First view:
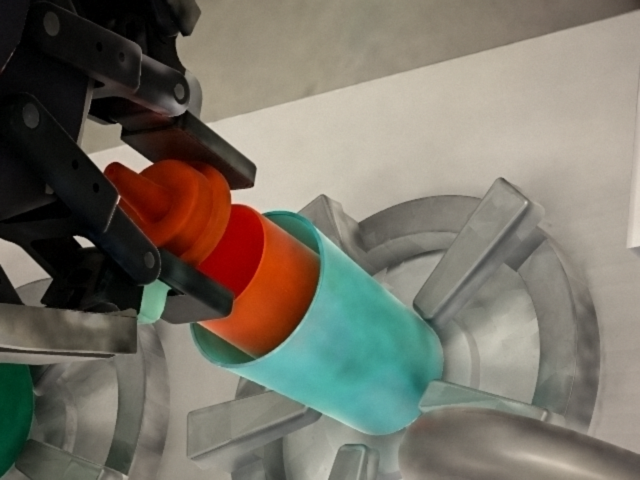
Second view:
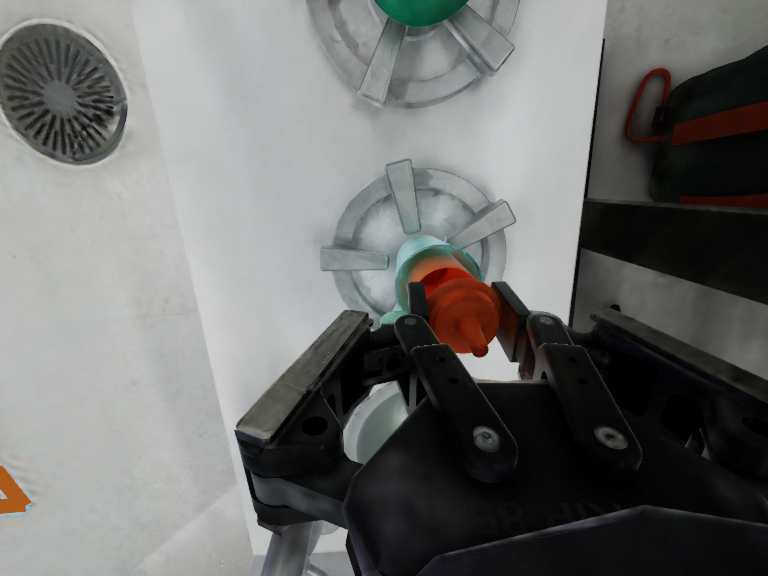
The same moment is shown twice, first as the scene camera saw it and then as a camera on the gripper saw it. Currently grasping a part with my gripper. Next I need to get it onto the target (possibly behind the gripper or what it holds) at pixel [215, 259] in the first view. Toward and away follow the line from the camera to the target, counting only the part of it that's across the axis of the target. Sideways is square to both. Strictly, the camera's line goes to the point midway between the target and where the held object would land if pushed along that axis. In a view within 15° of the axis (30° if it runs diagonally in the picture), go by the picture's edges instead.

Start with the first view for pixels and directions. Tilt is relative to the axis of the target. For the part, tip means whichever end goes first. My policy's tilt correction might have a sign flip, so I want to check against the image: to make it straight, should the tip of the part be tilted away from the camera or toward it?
The tip should be tilted toward the camera.

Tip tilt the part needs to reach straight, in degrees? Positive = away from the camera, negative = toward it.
-3°

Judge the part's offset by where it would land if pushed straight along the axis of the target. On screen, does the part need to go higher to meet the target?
No

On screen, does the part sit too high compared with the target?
Yes

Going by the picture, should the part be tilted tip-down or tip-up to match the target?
tip-up

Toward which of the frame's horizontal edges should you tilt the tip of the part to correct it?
Toward the top edge

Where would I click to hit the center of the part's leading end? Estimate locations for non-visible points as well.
(178, 222)

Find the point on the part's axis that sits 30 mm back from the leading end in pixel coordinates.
(111, 171)

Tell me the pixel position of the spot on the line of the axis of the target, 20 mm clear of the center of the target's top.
(169, 229)

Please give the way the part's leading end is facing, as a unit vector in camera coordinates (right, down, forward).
[0.53, 0.44, 0.72]

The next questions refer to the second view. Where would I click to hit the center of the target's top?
(446, 300)

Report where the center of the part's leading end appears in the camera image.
(460, 314)

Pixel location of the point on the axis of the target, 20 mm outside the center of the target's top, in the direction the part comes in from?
(454, 315)

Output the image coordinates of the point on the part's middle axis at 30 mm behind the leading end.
(480, 351)

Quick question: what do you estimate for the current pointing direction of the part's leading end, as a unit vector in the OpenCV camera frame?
[-0.04, -0.38, 0.93]

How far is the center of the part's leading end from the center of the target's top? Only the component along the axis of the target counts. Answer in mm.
17.7 mm

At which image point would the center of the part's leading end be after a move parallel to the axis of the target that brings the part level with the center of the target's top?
(452, 301)

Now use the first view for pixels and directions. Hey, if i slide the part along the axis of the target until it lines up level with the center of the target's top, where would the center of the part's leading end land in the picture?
(219, 249)
